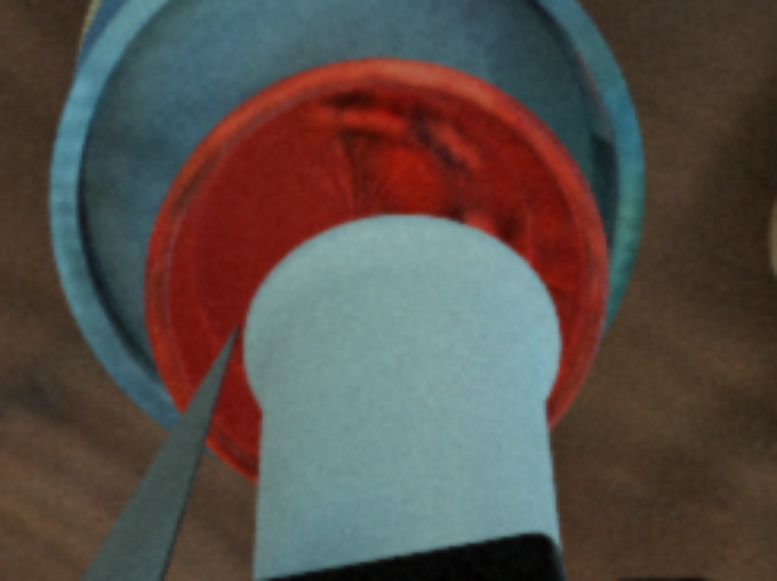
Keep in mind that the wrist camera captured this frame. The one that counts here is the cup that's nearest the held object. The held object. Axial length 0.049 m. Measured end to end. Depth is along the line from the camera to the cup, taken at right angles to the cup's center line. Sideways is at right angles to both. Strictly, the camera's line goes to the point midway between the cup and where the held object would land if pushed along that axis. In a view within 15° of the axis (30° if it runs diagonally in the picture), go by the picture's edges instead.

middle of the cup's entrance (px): x=381, y=293
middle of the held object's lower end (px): x=401, y=340
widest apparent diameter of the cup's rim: 426 px
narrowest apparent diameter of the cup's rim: 404 px
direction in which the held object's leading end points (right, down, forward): [-0.02, -0.53, 0.85]
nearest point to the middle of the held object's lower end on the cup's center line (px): x=402, y=340
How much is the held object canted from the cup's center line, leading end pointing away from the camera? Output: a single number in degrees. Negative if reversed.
-17
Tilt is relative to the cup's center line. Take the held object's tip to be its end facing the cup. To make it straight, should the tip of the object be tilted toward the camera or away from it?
The tip should be tilted 17° away from the camera.
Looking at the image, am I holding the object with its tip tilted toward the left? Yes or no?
No
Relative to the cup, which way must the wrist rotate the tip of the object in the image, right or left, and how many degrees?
Left, 14 degrees
